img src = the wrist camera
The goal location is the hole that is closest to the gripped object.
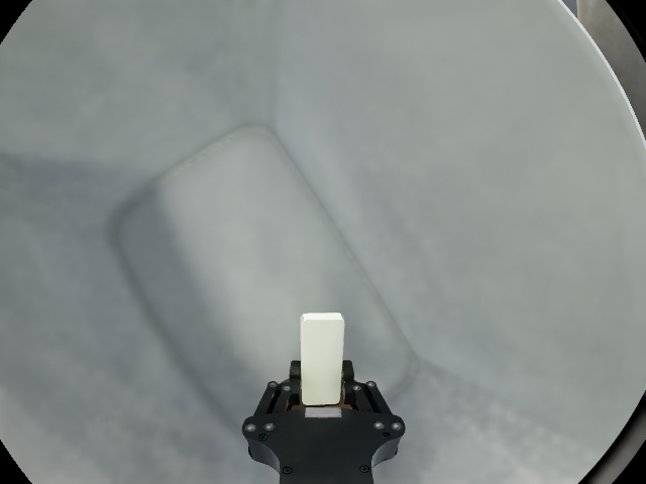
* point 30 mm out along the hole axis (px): (322, 377)
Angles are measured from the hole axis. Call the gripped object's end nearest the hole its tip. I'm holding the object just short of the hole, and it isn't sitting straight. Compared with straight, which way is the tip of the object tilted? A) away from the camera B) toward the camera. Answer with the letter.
B
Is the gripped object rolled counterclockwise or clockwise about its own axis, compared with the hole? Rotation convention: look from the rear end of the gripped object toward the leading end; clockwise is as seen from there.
clockwise
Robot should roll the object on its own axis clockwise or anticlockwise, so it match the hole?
anticlockwise
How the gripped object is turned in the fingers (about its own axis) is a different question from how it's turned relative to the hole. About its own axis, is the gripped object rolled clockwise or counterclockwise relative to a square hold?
counterclockwise
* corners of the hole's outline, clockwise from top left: (302, 397), (339, 392), (343, 404), (304, 409)
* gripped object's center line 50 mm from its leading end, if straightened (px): (320, 356)
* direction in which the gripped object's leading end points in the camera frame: [-0.02, 0.99, 0.13]
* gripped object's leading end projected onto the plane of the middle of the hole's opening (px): (320, 403)
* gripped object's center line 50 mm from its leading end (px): (321, 351)
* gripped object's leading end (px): (320, 400)
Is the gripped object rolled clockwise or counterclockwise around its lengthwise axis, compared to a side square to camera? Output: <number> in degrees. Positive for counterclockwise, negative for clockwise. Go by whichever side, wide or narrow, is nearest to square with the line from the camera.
5
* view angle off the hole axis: 39 degrees
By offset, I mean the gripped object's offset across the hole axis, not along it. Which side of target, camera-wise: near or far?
Near.
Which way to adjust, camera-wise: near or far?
Far.
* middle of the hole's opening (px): (322, 401)
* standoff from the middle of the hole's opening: 4 mm
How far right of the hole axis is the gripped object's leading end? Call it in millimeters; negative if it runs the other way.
-2
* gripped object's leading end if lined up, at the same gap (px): (322, 398)
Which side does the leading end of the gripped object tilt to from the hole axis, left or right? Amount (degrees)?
left, 1 degree
